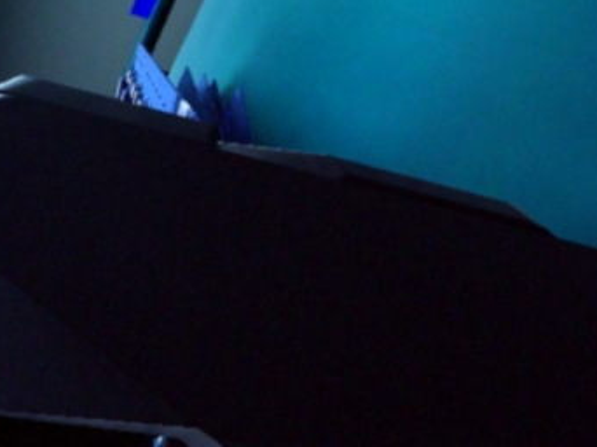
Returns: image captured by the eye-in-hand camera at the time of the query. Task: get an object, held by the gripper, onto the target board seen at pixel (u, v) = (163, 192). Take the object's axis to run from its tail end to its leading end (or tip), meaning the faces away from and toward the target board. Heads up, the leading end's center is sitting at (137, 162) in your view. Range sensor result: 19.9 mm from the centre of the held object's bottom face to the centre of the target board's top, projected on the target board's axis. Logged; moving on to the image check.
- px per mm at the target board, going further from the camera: 0.4
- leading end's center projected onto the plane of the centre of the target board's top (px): (172, 174)
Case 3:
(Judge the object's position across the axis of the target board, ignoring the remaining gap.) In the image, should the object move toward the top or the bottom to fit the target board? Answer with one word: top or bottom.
bottom
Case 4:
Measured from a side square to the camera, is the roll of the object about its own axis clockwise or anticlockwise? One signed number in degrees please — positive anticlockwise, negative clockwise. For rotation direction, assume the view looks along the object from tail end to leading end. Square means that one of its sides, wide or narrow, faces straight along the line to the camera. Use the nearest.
-23
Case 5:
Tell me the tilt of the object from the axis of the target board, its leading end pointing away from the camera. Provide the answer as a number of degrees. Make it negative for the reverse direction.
1
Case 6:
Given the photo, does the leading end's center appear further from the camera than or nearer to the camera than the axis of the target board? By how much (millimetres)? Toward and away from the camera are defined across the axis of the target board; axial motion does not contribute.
Can't tell exactly from this view: probably between 13.0 mm nearer and 4.0 mm further. I'd look again from closer, or from another side.
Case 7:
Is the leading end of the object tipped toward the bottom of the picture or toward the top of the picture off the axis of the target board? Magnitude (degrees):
up, 10 deg
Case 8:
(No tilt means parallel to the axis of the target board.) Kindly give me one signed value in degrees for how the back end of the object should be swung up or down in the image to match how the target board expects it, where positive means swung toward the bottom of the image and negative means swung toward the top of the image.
-10°
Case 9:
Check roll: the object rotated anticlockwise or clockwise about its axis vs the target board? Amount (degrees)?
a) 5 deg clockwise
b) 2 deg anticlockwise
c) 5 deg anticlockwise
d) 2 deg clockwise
c
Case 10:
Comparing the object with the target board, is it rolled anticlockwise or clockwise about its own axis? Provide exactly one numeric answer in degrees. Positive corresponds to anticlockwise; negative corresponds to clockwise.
5
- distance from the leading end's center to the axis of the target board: 12.0 mm
